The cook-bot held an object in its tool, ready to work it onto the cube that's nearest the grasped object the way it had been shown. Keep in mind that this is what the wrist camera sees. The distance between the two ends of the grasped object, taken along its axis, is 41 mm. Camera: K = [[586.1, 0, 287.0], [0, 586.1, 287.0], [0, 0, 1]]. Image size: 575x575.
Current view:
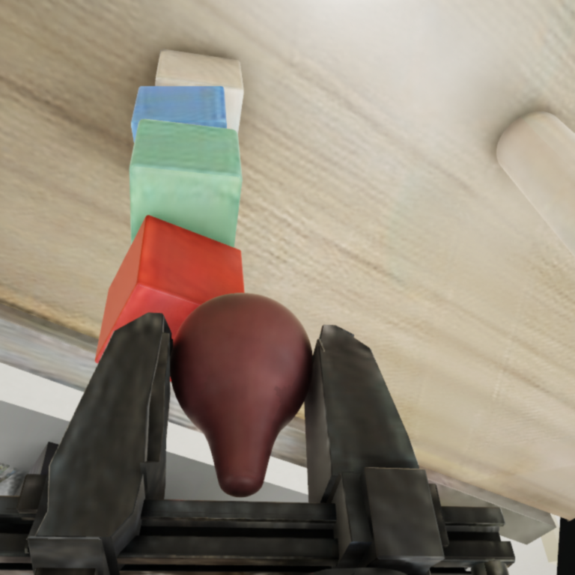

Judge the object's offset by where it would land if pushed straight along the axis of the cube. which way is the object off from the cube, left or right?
right
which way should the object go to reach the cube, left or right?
left
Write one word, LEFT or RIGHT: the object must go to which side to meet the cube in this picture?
LEFT
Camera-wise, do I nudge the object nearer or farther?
farther
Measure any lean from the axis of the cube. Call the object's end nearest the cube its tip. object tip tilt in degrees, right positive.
3.1
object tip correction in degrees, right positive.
-3.1
